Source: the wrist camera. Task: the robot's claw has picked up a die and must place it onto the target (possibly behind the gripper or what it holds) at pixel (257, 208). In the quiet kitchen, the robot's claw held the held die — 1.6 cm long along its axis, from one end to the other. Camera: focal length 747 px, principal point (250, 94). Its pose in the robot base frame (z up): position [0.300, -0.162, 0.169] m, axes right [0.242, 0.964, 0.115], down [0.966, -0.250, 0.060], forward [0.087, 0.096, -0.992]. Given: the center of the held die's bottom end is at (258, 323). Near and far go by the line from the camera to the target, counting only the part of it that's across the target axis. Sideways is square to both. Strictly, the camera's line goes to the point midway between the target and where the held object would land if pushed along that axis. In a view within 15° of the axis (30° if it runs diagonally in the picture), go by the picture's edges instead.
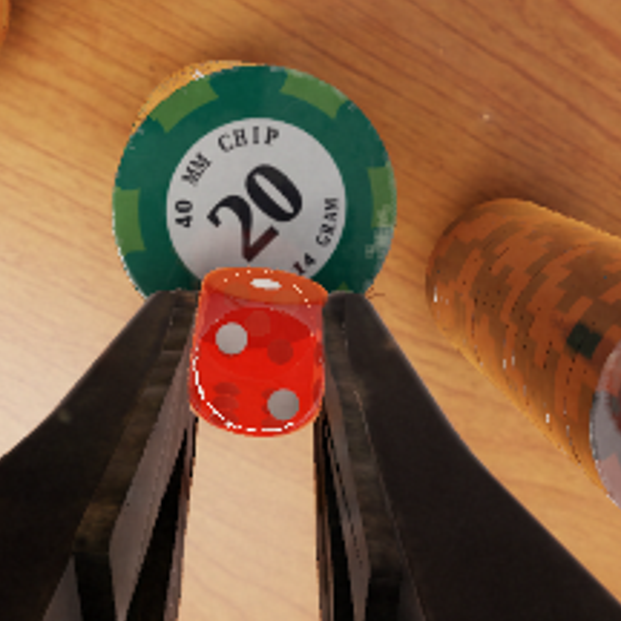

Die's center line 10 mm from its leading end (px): (258, 352)
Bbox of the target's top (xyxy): [112, 65, 396, 349]
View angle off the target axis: 14°
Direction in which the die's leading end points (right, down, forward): [0.02, -0.04, 1.00]
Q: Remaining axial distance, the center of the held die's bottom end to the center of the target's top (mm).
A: Unclear when looking along the axis: about 0 to 4 mm. A side view would settle it.
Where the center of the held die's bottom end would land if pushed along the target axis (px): (256, 316)
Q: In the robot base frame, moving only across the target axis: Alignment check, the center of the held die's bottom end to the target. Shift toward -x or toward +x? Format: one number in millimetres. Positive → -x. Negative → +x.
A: 14.8
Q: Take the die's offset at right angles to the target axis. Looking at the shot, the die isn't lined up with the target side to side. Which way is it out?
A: Left
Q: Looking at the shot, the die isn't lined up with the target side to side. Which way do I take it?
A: Right
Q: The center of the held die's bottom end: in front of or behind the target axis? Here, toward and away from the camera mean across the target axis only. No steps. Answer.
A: Behind
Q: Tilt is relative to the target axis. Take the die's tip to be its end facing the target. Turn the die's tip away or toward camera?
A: toward
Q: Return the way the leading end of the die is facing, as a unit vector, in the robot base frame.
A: [0.05, 0.12, -0.99]
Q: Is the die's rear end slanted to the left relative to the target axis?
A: Yes
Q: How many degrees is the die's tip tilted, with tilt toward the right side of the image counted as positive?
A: 6°
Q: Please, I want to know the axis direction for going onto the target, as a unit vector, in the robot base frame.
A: [0.00, 0.00, -1.00]
